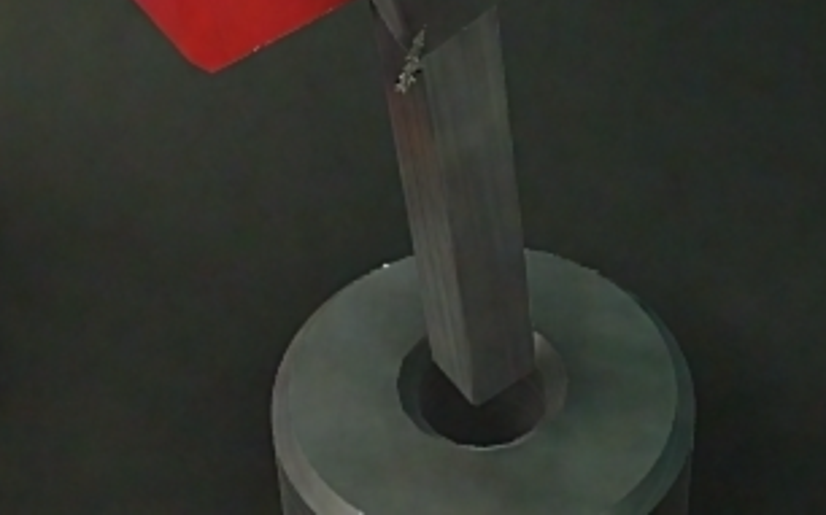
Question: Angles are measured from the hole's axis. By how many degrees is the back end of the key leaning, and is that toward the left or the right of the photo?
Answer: 4°, toward the left.
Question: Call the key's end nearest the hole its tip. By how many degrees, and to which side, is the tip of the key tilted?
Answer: 4° to the right
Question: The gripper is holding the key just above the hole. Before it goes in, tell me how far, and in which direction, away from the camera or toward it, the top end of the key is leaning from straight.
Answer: 5 degrees, toward the camera
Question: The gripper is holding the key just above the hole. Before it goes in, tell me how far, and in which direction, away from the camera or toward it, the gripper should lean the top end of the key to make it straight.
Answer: 5 degrees, away from the camera
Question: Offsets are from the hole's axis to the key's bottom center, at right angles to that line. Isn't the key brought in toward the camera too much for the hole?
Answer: Yes
